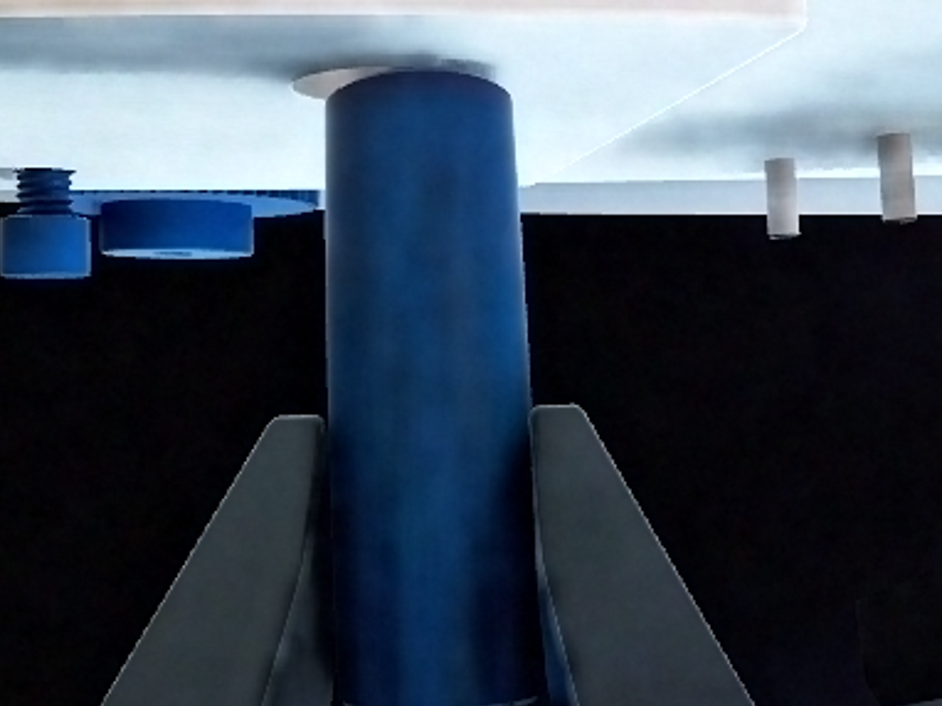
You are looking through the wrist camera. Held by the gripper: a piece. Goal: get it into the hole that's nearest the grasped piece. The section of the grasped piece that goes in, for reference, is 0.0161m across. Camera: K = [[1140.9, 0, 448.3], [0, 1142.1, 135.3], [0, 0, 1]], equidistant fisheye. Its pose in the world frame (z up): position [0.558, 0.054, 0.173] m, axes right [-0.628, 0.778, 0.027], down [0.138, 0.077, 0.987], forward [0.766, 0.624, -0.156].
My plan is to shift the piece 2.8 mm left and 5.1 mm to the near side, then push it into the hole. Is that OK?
Not yet. That move goes the wrong way. Tilt the piece's rear end 11 degrees to the far side, pivoting on its leading end. Shift the piece 2.8 mm left and 5.1 mm to the far side. Then slide it straight in.
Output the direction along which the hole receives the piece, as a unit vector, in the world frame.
[0.00, 0.00, -1.00]
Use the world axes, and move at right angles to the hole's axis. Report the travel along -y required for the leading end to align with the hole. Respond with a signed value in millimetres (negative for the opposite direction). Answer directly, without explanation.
-0.8
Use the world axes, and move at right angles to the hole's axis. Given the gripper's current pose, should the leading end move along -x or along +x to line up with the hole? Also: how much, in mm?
5.8 mm +x
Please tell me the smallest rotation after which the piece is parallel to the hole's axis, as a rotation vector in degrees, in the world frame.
[-6, 9, 0]
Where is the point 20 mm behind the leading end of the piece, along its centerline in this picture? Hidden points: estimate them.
[426, 334]
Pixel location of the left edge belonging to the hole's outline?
[292, 89]
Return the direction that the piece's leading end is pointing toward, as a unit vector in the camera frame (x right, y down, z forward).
[-0.04, -0.94, 0.34]
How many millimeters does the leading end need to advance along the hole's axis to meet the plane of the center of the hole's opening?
2.4 mm
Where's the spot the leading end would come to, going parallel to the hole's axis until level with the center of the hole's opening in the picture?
[417, 75]
